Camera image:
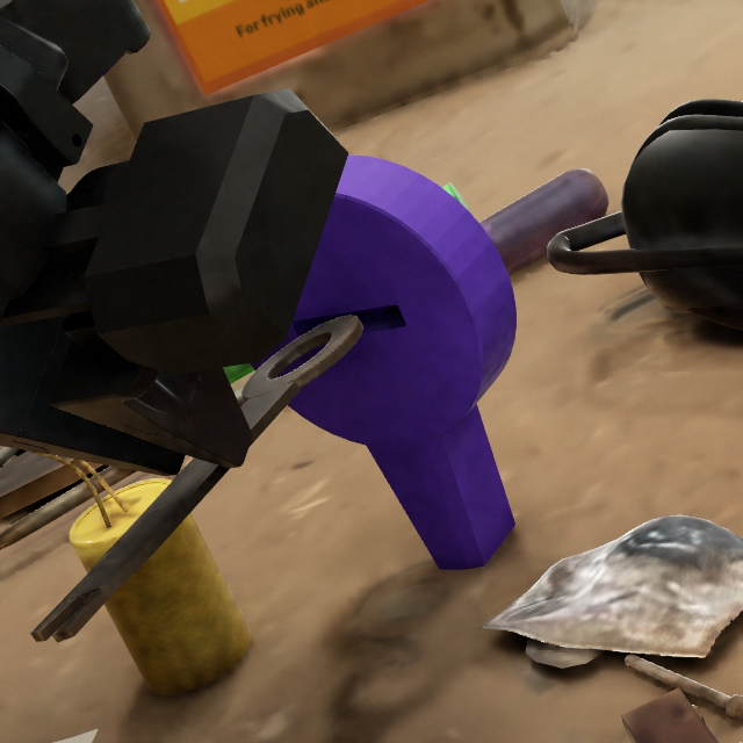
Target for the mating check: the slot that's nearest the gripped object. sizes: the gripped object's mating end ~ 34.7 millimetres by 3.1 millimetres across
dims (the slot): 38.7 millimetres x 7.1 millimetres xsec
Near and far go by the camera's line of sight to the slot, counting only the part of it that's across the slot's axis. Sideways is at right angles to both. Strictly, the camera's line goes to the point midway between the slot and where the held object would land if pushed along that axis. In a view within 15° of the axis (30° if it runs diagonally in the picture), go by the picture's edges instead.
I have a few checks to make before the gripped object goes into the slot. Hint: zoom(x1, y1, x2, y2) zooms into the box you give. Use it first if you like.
zoom(80, 220, 460, 600)
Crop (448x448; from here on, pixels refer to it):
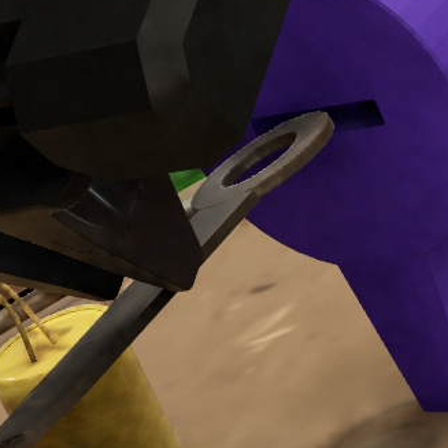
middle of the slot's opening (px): (316, 122)
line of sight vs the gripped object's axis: 46°

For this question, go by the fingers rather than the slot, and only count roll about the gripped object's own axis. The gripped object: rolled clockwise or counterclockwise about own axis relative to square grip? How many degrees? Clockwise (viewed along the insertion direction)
counterclockwise, 10°
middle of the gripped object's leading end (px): (302, 121)
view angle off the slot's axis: 44°
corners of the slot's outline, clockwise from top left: (248, 119), (374, 99), (386, 124), (260, 144)
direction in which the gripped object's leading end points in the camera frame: [0.47, -0.54, 0.70]
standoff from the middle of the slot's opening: 1 mm
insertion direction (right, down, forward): [0.47, -0.52, 0.71]
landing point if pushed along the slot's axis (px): (303, 119)
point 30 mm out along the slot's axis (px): (255, 186)

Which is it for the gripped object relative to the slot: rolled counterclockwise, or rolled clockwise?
counterclockwise

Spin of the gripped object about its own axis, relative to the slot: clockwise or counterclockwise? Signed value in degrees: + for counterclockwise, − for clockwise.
11

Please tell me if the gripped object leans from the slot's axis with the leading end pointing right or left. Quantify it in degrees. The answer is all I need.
left, 1°

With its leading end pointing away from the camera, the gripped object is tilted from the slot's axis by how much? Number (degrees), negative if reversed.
-1

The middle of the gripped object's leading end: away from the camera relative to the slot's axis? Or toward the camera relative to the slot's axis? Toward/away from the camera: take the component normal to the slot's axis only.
away

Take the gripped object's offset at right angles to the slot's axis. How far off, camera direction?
3 mm too far from the camera.
